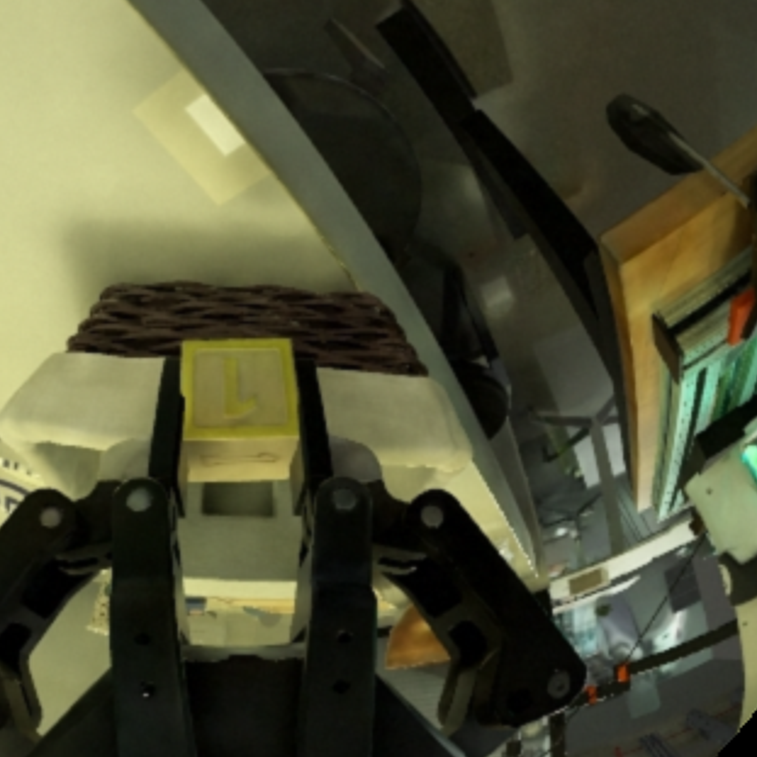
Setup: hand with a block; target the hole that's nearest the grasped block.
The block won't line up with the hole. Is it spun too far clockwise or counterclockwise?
It's spun 4° too far counterclockwise.
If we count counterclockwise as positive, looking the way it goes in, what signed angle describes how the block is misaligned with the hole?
4°
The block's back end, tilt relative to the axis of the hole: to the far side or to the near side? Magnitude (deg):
5° to the near side
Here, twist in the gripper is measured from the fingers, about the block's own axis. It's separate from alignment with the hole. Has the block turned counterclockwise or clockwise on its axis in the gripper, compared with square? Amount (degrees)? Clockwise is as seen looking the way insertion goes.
2° counterclockwise
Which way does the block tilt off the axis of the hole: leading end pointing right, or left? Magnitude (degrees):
0°
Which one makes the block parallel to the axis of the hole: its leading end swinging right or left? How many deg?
0°
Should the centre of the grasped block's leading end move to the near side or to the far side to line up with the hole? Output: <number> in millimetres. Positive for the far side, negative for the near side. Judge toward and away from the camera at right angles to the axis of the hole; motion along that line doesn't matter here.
8.9
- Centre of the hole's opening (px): (239, 481)
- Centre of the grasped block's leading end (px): (236, 436)
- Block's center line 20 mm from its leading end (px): (238, 405)
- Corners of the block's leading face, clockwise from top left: (189, 395), (280, 393), (289, 479), (187, 482)
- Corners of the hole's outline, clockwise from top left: (203, 446), (277, 448), (278, 517), (198, 514)
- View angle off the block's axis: 25°
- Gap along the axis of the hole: 51.9 mm
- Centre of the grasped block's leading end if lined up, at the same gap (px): (245, 412)
